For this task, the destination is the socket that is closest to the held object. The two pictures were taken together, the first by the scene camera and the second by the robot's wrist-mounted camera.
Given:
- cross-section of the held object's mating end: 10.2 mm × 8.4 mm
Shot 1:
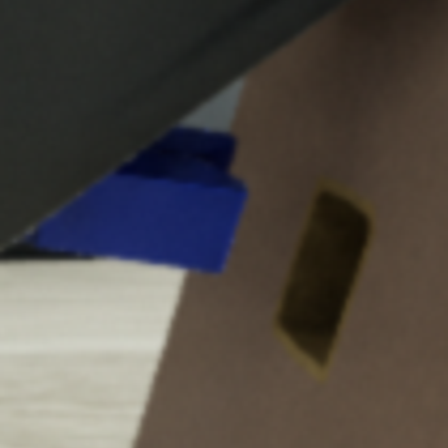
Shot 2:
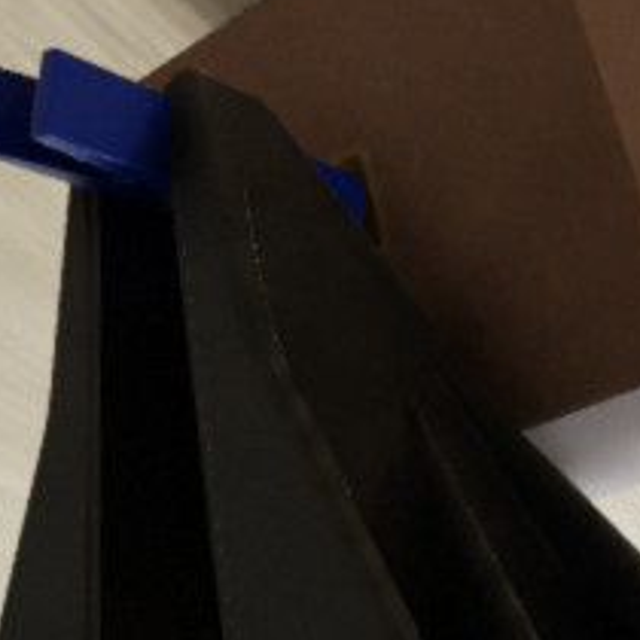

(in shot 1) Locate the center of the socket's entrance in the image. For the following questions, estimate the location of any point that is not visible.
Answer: (322, 274)
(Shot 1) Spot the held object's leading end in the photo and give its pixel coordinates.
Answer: (231, 204)
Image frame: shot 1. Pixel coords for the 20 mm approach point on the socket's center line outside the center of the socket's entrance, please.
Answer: (76, 223)
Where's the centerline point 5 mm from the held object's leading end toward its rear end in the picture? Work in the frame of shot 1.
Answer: (169, 195)
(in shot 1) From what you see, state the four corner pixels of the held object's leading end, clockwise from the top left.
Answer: (239, 133), (250, 192), (222, 276), (213, 215)
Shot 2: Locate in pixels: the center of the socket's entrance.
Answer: (325, 225)
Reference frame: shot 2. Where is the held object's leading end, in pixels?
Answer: (329, 218)
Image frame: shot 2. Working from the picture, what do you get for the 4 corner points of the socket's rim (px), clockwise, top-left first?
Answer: (270, 200), (359, 151), (384, 252), (291, 297)
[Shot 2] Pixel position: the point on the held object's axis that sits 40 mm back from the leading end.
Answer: (49, 114)
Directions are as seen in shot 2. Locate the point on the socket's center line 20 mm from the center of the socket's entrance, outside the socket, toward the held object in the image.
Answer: (198, 198)
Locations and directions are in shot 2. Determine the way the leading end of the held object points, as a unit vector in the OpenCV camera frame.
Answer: [0.66, 0.30, 0.69]
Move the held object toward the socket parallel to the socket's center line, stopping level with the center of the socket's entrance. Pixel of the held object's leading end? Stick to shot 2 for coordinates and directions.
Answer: (370, 227)
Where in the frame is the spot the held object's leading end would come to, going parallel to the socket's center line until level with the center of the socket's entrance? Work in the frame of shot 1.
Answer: (313, 222)
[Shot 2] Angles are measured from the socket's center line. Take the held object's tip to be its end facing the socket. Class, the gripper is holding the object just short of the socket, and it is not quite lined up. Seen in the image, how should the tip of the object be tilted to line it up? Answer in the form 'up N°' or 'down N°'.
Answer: up 5°
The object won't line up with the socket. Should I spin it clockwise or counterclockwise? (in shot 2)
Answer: Spin it 18° counterclockwise.
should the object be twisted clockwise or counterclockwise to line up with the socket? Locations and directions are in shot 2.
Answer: counterclockwise
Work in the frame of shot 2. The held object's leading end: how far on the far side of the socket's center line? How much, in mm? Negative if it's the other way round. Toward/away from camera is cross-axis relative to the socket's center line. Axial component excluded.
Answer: -6.5
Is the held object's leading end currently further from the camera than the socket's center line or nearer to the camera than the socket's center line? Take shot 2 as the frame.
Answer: Nearer
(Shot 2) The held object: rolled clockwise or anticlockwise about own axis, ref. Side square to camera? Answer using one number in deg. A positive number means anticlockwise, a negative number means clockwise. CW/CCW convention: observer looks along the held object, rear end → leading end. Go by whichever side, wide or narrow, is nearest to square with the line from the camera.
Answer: 20
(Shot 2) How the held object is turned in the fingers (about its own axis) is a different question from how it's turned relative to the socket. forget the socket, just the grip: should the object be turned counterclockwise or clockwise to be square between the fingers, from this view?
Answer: counterclockwise
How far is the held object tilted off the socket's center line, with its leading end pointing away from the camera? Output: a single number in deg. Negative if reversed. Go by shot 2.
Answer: 1
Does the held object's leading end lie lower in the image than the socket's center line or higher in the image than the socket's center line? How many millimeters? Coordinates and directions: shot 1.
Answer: Higher, 3.9 mm
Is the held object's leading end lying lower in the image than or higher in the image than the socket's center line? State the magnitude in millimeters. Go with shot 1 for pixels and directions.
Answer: Higher, 3.9 mm
